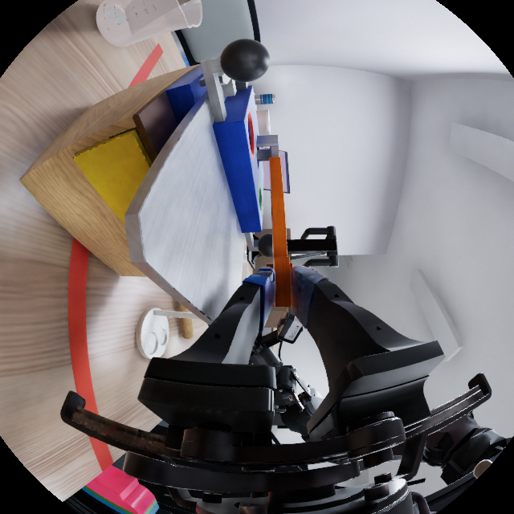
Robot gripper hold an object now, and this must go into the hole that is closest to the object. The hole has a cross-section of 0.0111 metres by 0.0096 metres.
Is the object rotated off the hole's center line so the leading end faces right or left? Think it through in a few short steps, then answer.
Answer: Leading end at x=274, y=158
50 mm back along its center line: x=278, y=220
If it were straight, that would be at x=275, y=206
The difference has a component of 3.2 px right
At about 1.64 px/mm, that's 3.2 / 1.64 = 2.0 mm
Its rear end leans asin(2.0 / 50) = 2° that way, so its leading end points left
=> left
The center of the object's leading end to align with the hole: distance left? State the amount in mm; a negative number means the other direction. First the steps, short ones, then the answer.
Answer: Leading end at x=274, y=158, hole at x=262, y=152
Gap along the axis ≈ 5.2 mm
Pushed straight in, it lands at x=274, y=155
Its miss has a component of 11.8 px right
Scale that way ≈ 1.33 px/mm
Offset = 11.8 / 1.33 = 8.9 mm
=> 8.9
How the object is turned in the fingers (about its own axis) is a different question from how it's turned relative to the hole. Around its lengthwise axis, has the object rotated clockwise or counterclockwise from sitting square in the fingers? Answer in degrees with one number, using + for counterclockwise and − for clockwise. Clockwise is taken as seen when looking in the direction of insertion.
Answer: 1
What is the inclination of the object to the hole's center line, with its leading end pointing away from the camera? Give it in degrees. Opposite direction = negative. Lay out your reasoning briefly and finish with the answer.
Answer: If it were straight, the object would be seen about 34° from end-on
It's seen about 52° from end-on
Its rear end leans 52 - 34 = 18° away from the camera, so its leading end points towards the camera
=> -18
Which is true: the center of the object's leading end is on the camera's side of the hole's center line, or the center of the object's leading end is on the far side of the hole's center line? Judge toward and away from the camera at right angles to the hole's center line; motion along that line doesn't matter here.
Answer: far side
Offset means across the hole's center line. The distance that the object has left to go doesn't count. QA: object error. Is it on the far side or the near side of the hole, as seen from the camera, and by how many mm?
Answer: Far side, 2.1 mm
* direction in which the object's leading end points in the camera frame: [-0.01, -0.98, 0.21]
